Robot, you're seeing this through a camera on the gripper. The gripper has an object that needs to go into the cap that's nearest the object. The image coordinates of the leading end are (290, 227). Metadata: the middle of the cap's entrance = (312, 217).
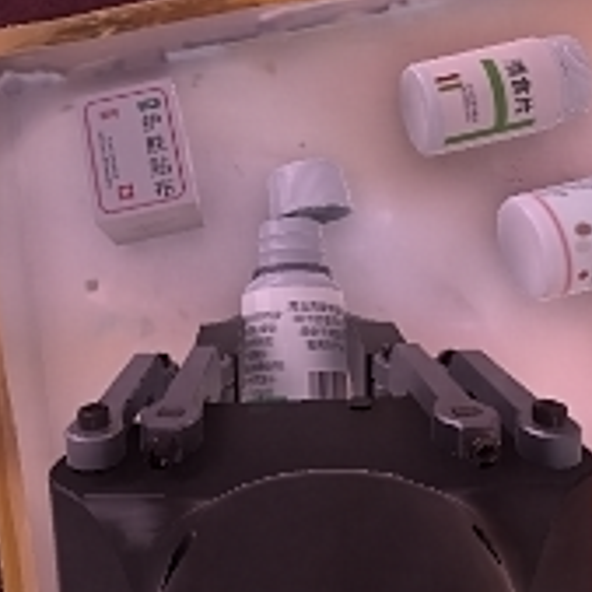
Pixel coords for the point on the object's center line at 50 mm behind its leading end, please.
(295, 377)
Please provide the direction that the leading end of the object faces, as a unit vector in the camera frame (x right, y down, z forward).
[-0.01, -0.94, 0.35]
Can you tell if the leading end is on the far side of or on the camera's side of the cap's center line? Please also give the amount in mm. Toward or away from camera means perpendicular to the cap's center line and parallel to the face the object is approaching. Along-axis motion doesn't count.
Can't tell exactly from this view: somewhere between 19 mm to the camera's side and 2 mm to the far side. I'd look again from closer, or from another side.
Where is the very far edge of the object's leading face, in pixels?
(291, 236)
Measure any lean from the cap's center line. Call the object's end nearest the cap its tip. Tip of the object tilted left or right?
Right
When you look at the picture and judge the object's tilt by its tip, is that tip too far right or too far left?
The tip is too far right.
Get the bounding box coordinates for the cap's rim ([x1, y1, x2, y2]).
[276, 206, 348, 227]
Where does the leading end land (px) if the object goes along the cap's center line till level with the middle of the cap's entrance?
(288, 218)
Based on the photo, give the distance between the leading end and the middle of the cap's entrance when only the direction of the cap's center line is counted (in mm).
3 mm
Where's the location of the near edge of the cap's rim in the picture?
(311, 207)
